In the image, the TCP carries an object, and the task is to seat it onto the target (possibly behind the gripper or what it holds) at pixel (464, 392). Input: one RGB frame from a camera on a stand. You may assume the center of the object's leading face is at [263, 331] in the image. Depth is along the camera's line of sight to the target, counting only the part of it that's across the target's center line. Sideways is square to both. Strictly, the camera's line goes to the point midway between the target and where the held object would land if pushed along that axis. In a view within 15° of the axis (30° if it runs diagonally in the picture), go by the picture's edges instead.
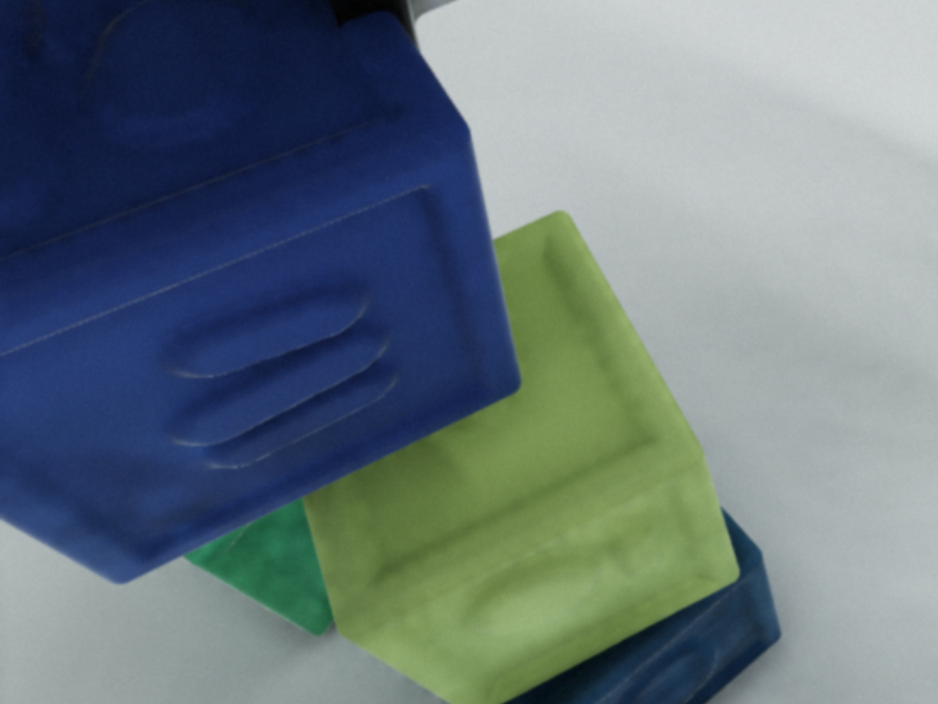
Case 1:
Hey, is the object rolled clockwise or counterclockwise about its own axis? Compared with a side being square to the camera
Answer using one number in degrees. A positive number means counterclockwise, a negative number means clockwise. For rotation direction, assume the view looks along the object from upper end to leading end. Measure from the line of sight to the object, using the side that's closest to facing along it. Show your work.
Across its leading end, its midline runs from [55, 420] to [445, 253]
Square to the camera, that would run from [64, 440] to [434, 238]
So it's rolled about 7° clockwise
Answer: -7
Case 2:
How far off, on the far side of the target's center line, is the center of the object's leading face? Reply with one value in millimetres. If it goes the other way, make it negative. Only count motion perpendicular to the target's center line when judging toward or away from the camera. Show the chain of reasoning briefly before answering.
Leading end at [263, 331], target at [464, 392]
Gap along the axis ≈ 15.4 mm
Pushed straight on, it lands at [315, 386]
Its miss has a component of 93.5 px to the far side
Scale that way ≈ 5.21 px/mm
Offset = 93.5 / 5.21 = 17.9 mm
Answer: +17.9
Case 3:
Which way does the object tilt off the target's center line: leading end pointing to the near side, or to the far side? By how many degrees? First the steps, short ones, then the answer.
If it were straight, the object would be seen about 46° from end-on
It's seen about 36° from end-on
Its upper end leans 46 - 36 = 10° to the near side, so its leading end points to the far side
Answer: Far side, 10 degrees
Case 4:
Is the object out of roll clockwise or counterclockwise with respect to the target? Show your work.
Across its leading end, its midline runs from [55, 420] to [445, 253]
Matched to the target, that would run from [52, 405] to [451, 266]
So it's rolled about 5° counterclockwise
Answer: Counterclockwise
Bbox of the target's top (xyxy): [256, 201, 705, 641]
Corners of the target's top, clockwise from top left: [256, 341], [564, 201], [705, 451], [334, 641]
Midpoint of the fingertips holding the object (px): [201, 241]
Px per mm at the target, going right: 6.9
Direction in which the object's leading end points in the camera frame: [-0.07, 0.50, 0.86]
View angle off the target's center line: 37 degrees
